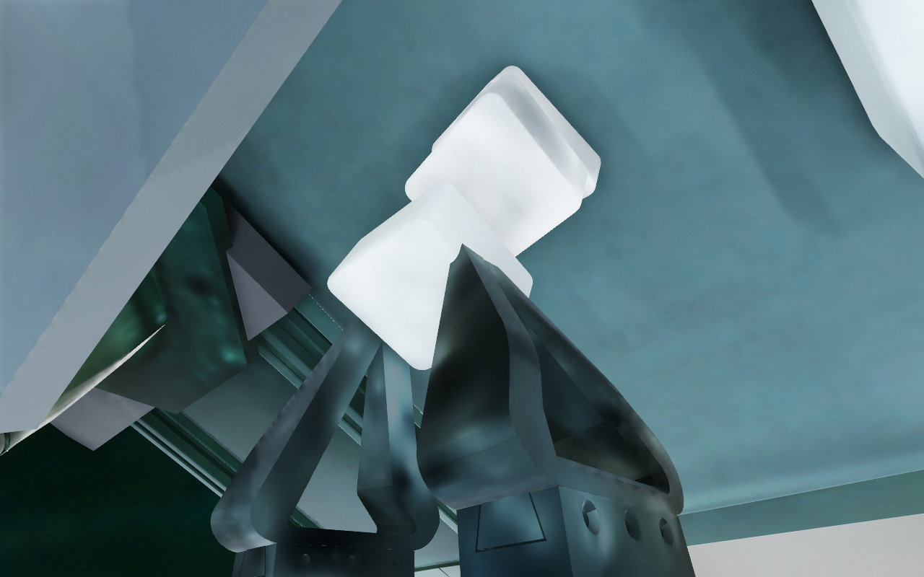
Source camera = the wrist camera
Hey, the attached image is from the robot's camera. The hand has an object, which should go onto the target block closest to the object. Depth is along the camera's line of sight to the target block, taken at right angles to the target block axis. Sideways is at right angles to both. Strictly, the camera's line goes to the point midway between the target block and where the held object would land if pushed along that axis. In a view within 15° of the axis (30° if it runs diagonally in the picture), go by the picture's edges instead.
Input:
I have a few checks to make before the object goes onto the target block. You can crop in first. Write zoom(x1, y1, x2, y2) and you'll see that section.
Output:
zoom(230, 0, 690, 460)
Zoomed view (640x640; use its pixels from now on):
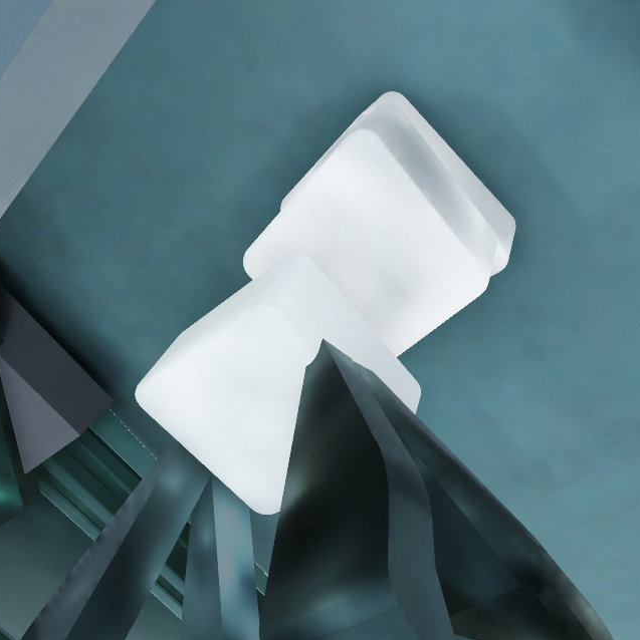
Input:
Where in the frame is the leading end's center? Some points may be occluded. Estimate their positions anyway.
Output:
(296, 365)
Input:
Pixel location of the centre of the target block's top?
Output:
(358, 271)
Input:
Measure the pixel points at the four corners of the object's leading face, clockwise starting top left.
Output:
(173, 338), (299, 241), (429, 393), (295, 462)
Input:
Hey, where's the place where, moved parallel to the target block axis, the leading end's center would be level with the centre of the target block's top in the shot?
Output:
(306, 348)
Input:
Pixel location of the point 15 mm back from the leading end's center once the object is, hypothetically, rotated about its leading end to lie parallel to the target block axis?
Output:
(272, 404)
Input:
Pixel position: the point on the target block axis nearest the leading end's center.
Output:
(349, 286)
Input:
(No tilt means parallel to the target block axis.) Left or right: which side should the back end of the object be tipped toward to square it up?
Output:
Left
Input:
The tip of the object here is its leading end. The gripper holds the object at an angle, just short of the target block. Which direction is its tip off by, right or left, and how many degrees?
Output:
Left, 2.5 degrees
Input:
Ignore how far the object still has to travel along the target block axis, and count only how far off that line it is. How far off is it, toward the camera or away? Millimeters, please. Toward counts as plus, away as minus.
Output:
-23.0 mm
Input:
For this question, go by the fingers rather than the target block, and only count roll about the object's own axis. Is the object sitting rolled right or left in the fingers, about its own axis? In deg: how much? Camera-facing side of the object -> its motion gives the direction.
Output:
0.5° right
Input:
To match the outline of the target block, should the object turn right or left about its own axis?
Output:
left
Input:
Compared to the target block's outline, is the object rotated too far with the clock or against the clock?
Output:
with
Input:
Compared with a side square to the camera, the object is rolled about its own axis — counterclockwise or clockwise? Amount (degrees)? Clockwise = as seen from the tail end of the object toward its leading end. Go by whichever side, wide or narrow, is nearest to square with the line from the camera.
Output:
23.9° clockwise
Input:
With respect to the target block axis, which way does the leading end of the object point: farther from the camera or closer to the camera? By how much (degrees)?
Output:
1.5° closer
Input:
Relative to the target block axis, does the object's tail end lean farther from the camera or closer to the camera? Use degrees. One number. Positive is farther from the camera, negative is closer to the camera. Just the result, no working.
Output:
+1.5
